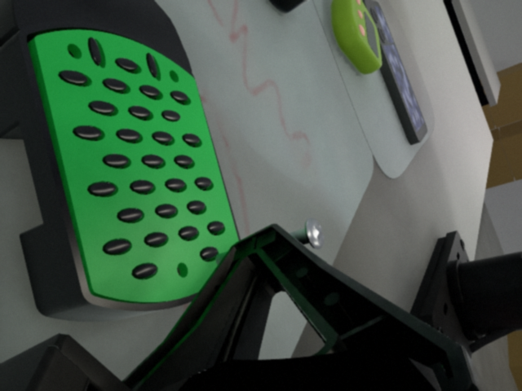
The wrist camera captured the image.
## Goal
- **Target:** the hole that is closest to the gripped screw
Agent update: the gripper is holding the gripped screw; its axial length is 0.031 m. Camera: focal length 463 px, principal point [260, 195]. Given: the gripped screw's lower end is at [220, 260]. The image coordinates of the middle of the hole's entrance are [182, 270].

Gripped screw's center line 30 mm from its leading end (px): [316, 233]
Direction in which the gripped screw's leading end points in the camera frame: [-0.82, 0.29, 0.49]
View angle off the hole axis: 47 degrees
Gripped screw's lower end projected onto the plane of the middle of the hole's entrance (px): [186, 270]
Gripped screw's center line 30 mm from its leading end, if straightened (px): [315, 234]
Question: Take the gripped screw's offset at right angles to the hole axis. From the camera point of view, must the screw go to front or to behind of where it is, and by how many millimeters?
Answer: To front, 1.6 mm
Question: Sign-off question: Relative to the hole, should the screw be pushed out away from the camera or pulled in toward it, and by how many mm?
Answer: In toward the camera, 1.6 mm
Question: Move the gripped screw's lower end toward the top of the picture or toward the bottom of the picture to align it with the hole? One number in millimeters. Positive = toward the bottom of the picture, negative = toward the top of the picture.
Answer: -0.3
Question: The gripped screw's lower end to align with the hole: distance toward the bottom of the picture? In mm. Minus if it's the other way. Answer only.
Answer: -0.3
